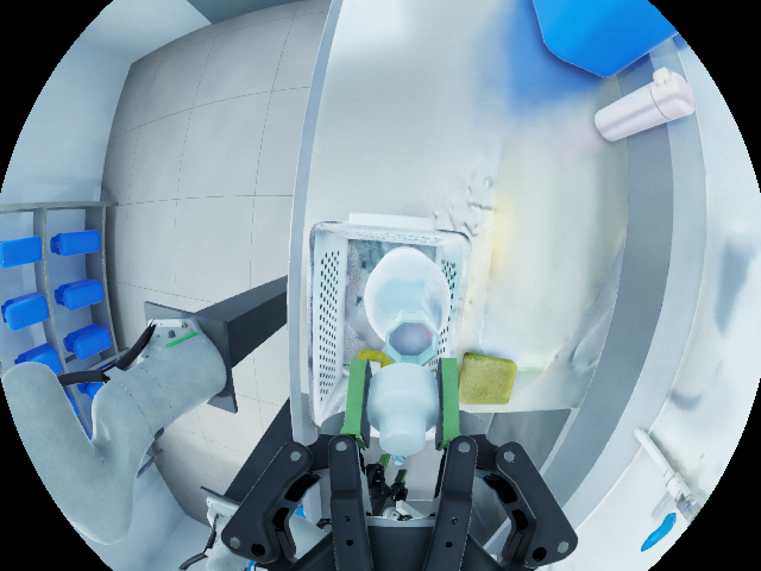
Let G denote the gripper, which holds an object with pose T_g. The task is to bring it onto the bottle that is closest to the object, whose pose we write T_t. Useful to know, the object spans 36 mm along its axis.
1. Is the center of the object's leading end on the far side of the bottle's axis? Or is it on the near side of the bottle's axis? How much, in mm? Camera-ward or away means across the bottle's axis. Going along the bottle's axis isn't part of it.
far side, 18.8 mm
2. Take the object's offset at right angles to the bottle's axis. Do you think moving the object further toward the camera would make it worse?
No
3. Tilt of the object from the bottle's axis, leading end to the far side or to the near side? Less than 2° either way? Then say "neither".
near side
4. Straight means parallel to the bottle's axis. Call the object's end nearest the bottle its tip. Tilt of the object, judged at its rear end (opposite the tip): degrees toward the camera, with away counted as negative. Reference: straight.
-11°
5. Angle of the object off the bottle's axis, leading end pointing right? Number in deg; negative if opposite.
+1
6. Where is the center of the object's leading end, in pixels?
[403, 387]
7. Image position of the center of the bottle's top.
[411, 345]
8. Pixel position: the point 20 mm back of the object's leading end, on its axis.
[403, 417]
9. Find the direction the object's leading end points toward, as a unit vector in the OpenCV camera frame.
[0.07, -0.38, 0.92]
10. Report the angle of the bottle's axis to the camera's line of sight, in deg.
24°
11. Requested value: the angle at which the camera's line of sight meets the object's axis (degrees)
44°
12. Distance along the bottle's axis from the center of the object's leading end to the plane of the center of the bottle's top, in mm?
10.1 mm
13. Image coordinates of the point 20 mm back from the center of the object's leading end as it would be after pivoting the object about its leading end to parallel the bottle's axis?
[403, 410]
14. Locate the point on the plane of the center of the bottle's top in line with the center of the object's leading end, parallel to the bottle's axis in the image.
[403, 377]
